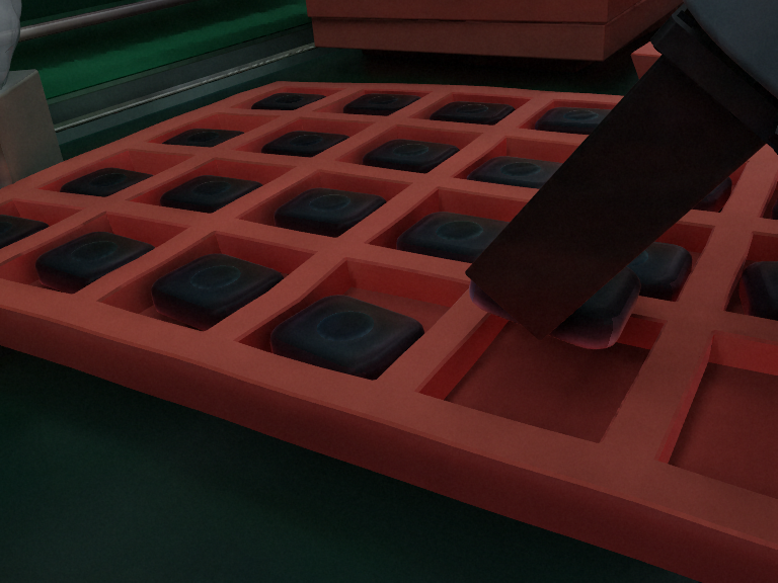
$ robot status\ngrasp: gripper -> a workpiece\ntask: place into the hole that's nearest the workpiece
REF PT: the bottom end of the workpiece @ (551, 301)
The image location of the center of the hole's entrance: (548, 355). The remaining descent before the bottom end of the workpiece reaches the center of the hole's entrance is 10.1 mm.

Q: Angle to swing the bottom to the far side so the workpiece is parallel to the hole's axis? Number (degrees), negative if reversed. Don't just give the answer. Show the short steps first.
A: If it were straight, the workpiece would be seen about 60° from end-on
It's seen about 57° from end-on
Its top leans 60 - 57 = 3° to the near side, so its bottom points to the far side
So: -3
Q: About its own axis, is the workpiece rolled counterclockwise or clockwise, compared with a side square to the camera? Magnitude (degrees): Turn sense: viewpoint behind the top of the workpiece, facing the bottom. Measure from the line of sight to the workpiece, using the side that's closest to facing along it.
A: Clockwise, 11°
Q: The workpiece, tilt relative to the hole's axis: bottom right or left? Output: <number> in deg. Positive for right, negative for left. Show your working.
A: Bottom at (551, 301)
10 mm back along its center line: (557, 275)
If it were straight, that would be at (551, 273)
The difference has a component of 6.2 px right
At about 3.25 px/mm, that's 6.2 / 3.25 = 1.9 mm
Its top leans asin(1.9 / 10) = 11° that way, so its bottom points left
So: -11
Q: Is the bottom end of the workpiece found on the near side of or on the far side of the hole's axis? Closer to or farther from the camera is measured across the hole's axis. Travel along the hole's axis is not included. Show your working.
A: Bottom at (551, 301), hole at (548, 355)
Gap along the axis ≈ 10.1 mm
Pushed straight in, it lands at (550, 328)
Its miss has a component of 26.9 px to the far side
Scale that way ≈ 1.69 px/mm
Offset = 26.9 / 1.69 = 15.9 mm
So: Far side
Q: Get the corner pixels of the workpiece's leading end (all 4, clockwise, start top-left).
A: (504, 251), (639, 298), (607, 360), (458, 303)
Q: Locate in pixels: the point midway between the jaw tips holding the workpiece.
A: (532, 267)
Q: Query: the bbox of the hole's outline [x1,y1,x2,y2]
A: [417, 289, 667, 444]
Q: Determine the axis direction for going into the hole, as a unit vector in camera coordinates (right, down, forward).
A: [0.08, 0.88, 0.48]
